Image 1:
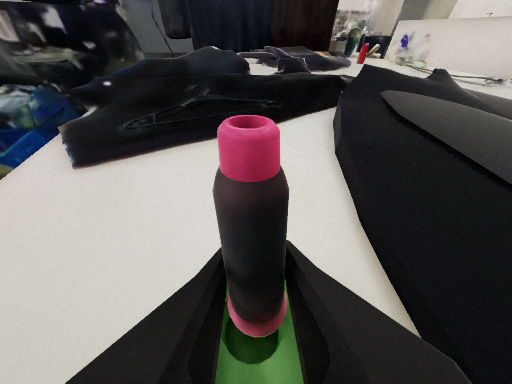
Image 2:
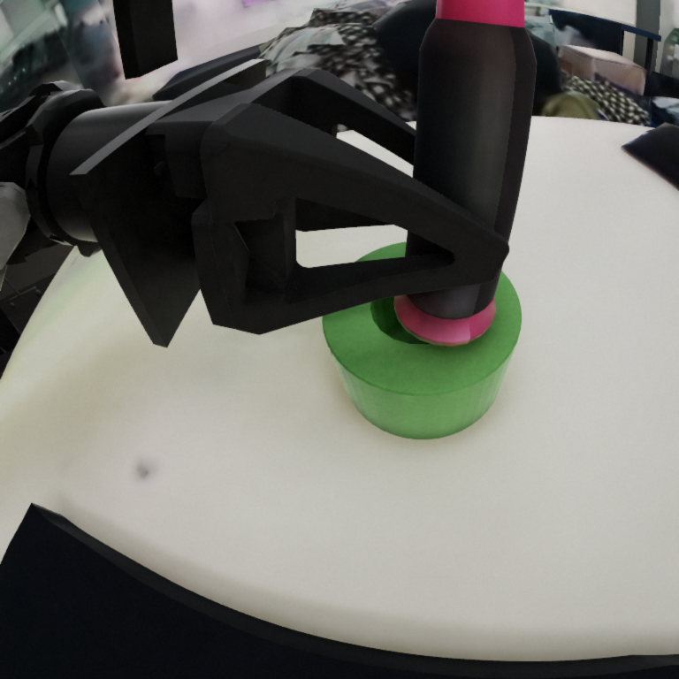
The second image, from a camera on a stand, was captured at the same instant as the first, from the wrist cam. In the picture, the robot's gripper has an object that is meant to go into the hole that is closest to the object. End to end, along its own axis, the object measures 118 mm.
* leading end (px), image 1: (257, 301)
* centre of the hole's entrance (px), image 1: (251, 319)
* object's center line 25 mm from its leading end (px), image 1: (256, 283)
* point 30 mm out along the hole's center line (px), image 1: (252, 304)
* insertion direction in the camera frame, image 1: [-0.02, 0.74, 0.67]
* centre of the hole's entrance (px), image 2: (421, 303)
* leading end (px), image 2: (444, 306)
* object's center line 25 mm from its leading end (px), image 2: (451, 259)
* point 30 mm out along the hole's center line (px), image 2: (418, 247)
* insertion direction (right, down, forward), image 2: [0.20, 0.58, 0.79]
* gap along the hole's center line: 2.7 mm
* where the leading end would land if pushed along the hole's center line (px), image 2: (444, 311)
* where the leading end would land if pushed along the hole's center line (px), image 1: (257, 302)
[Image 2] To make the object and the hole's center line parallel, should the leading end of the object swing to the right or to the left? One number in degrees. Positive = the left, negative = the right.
-5
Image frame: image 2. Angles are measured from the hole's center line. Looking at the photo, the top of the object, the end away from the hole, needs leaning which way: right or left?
left
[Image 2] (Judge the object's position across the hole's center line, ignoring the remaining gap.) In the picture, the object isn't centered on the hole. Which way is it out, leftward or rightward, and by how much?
Rightward, 9.4 mm
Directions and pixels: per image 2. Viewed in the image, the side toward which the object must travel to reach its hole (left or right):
Left
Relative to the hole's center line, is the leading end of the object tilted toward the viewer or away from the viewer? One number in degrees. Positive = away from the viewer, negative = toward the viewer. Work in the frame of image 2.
-1
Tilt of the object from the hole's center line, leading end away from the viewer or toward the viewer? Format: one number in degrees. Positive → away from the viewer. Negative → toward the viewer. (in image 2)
-1
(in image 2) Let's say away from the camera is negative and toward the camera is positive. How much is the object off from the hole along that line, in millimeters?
+4.2 mm
